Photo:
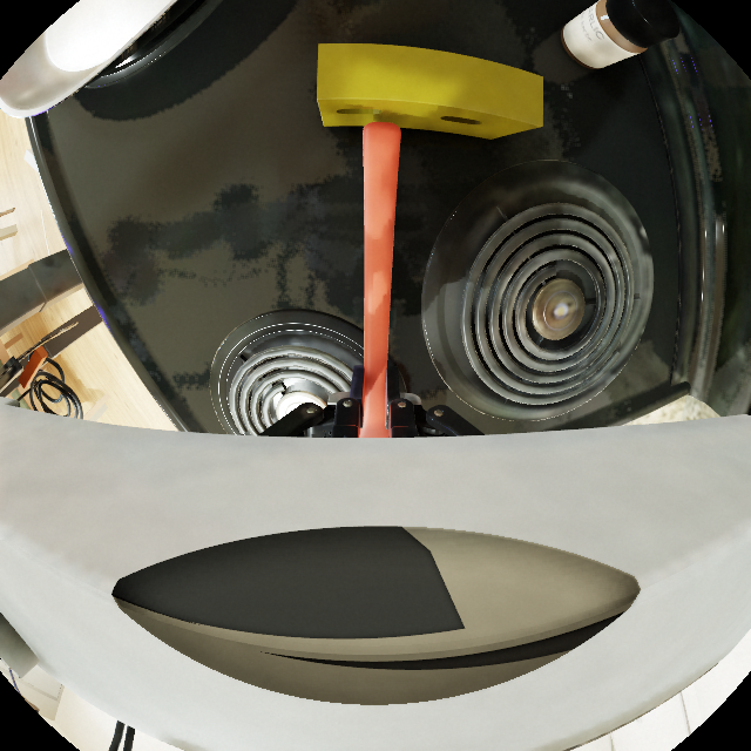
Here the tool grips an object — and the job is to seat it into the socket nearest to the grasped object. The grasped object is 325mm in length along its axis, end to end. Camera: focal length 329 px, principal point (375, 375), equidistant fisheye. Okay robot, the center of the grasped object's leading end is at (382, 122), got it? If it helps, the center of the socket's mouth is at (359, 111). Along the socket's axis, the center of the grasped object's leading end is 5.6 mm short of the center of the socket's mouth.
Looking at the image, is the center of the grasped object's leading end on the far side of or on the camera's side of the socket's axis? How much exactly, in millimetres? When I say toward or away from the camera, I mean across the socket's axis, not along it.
Can't tell exactly from this view: somewhere between 0.0 mm and 11.0 mm to the far side. I'd look again from closer, or from another side.
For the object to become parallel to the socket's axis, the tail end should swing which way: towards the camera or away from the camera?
Away
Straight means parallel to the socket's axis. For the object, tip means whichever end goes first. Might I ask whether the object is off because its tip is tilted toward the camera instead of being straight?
No
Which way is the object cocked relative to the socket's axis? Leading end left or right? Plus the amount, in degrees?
1° right
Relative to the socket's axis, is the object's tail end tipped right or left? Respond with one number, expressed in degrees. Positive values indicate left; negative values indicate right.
1
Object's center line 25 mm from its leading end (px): (381, 165)
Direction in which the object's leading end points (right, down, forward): [0.03, -0.88, -0.47]
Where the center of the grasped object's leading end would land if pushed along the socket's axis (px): (382, 113)
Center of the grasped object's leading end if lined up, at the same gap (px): (359, 121)
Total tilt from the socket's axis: 3°
